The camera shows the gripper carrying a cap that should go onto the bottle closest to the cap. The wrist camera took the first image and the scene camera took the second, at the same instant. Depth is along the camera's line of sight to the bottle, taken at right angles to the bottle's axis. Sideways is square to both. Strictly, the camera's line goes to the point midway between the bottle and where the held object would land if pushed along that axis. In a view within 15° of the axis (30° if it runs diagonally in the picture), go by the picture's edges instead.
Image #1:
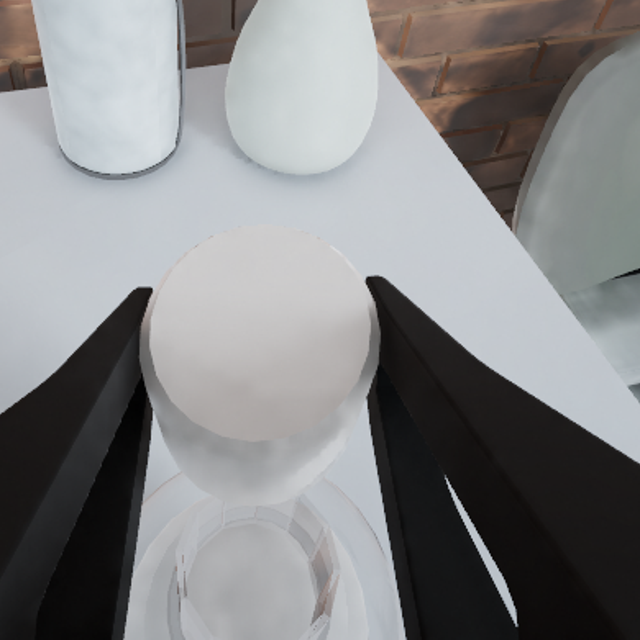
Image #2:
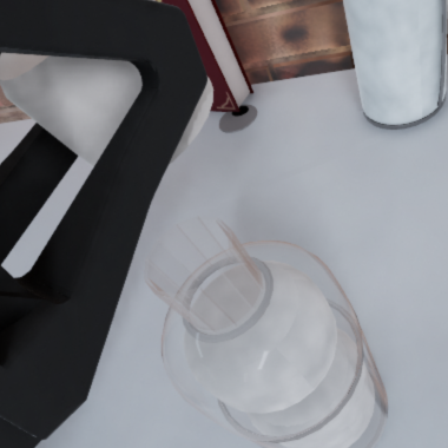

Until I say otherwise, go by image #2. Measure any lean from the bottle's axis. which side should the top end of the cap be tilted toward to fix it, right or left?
right

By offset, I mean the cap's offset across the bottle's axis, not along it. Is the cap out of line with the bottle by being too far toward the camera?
No

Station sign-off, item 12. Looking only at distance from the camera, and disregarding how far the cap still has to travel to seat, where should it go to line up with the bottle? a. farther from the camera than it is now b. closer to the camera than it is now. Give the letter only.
b
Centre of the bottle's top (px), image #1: (258, 560)
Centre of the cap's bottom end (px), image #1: (258, 391)
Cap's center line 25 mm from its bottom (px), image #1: (259, 335)
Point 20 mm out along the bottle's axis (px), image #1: (266, 526)
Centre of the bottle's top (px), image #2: (187, 254)
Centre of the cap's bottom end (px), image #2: (155, 126)
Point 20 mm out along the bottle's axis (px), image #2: (148, 212)
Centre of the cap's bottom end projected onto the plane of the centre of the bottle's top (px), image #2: (214, 210)
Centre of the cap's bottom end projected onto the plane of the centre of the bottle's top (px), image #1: (247, 463)
